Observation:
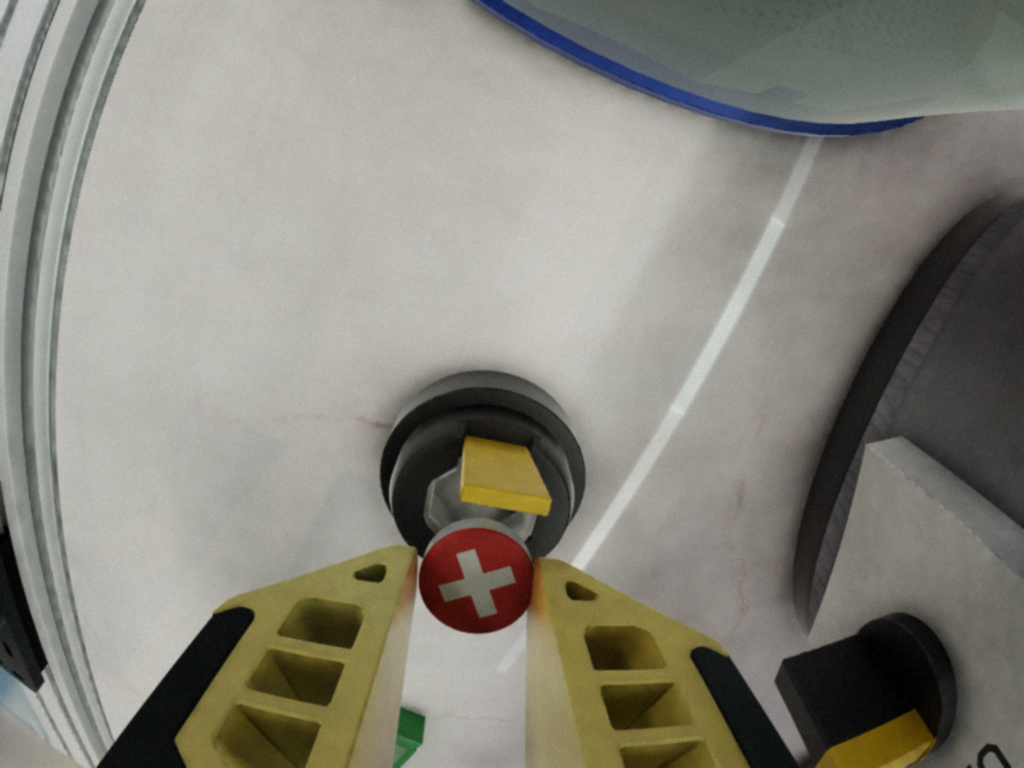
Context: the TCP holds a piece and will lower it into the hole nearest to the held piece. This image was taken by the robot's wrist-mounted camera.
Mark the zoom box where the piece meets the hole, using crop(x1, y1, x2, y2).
crop(350, 420, 600, 670)
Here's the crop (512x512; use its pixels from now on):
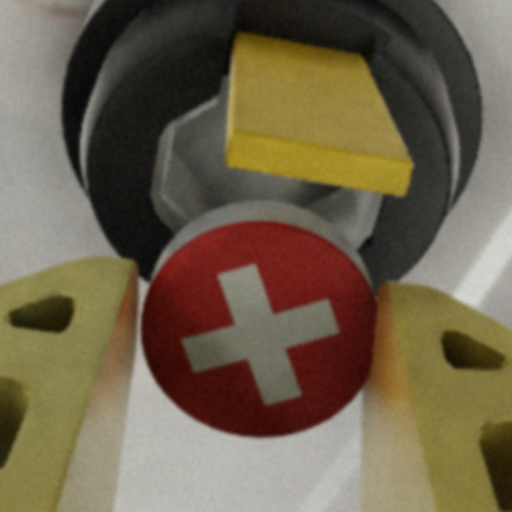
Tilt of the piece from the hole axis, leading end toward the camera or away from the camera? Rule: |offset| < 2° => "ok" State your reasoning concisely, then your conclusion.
If it were straight, the piece would be seen about 41° from end-on
It's seen about 22° from end-on
Its tail end leans 41 - 22 = 19° toward the camera, so its leading end points away from the camera
Final answer: Away
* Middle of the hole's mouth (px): [265, 202]
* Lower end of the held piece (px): [260, 305]
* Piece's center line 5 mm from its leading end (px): [260, 324]
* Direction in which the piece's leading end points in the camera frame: [-0.06, -0.01, 1.00]
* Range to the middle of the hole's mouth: 11.7 cm
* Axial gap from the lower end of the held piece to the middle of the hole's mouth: 17.7 mm
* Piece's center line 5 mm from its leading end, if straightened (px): [259, 339]
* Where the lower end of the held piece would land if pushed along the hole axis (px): [265, 202]
